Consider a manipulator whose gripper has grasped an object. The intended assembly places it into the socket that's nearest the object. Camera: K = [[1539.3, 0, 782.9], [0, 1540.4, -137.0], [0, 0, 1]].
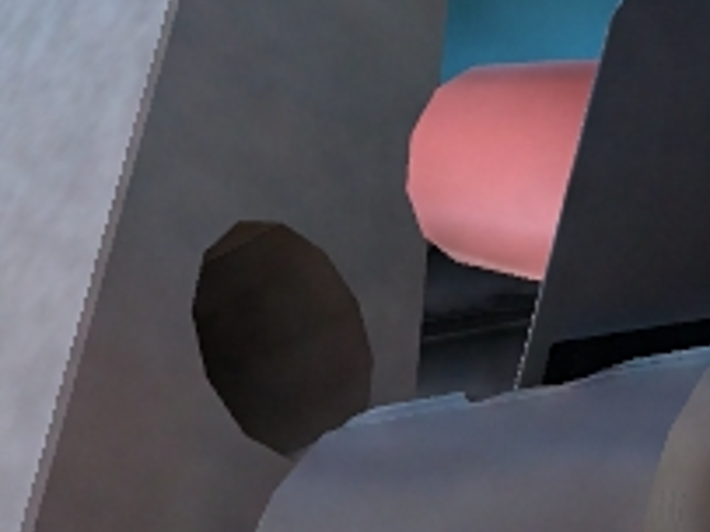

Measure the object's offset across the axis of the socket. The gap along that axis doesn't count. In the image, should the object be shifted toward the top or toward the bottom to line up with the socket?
Toward the bottom
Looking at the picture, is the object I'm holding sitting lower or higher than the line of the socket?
higher
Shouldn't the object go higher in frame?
No
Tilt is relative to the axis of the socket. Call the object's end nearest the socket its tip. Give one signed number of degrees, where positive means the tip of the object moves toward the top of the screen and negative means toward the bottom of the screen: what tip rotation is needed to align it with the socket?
-21.5
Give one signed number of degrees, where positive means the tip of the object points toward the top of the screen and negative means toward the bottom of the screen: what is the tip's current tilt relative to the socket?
21.5
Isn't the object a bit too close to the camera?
No
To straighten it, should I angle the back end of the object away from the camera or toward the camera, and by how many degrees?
Away from the camera, 21.1 degrees
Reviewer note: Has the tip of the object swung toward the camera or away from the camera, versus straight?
The tip has swung 21.1° away from the camera.
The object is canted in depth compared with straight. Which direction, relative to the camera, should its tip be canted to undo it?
Toward the camera
